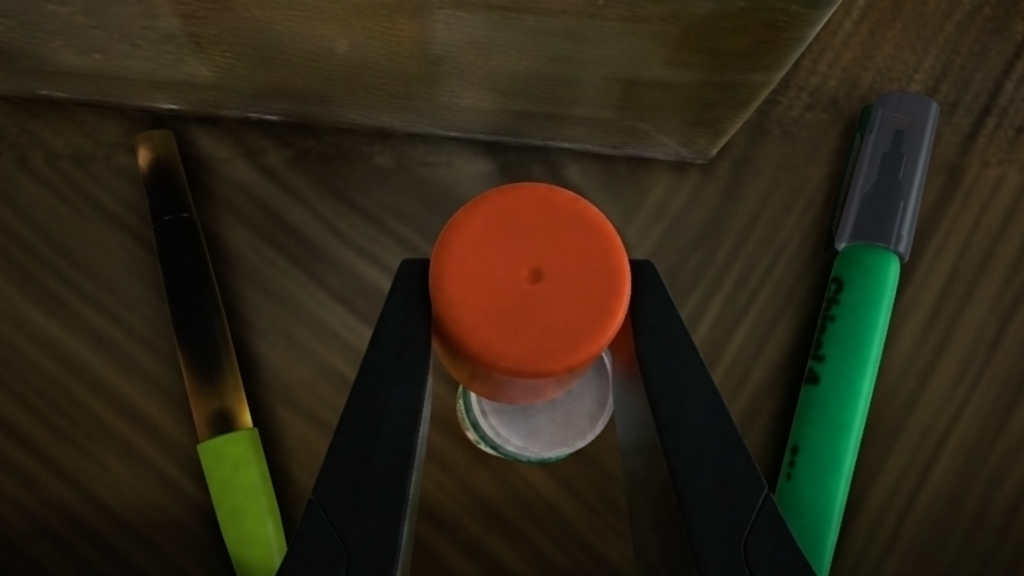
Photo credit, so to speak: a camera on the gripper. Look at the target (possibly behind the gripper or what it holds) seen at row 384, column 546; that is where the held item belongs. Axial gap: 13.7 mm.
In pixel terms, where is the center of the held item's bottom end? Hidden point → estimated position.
(517, 317)

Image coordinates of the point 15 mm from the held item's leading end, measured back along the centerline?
(526, 291)

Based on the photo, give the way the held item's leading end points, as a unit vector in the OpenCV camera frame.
[-0.07, 0.26, 0.96]

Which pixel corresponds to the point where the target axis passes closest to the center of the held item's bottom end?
(556, 378)

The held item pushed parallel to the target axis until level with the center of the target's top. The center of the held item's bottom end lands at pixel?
(511, 327)

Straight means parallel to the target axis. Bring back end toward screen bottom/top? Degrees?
Toward screen bottom, 6°

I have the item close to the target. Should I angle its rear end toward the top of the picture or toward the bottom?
Bottom

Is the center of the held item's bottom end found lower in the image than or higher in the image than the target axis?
Higher

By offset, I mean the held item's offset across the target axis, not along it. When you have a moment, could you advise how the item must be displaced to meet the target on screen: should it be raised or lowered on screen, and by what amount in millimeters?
Lowered, 8.9 mm
